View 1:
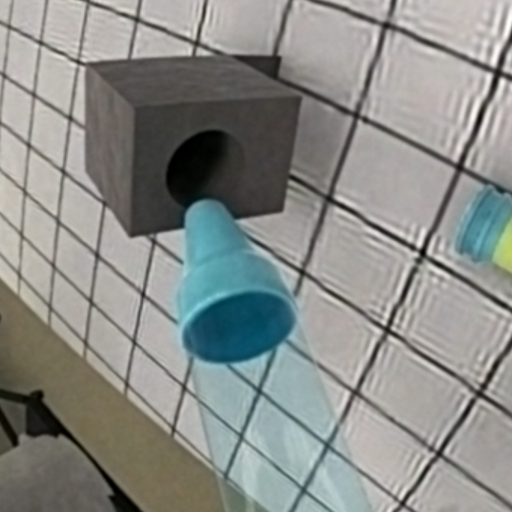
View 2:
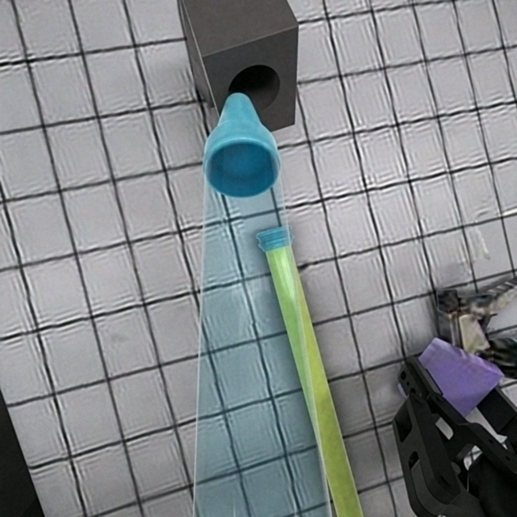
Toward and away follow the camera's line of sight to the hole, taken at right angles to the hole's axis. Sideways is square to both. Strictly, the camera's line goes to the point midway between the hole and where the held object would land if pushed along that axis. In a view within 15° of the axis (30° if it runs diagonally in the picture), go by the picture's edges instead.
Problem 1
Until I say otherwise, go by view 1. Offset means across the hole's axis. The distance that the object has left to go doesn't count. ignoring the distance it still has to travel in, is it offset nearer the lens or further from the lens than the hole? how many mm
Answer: further from the lens, 4.9 mm
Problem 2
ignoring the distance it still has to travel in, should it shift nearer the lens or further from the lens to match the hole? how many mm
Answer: nearer the lens, 4.9 mm
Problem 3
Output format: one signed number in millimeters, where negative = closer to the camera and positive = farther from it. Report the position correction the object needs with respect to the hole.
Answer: -4.9
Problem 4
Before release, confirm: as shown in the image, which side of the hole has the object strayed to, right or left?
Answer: Left
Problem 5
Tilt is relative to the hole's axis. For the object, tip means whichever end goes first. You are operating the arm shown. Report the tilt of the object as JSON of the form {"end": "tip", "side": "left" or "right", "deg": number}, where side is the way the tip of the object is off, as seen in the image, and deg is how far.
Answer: {"end": "tip", "side": "right", "deg": 17}
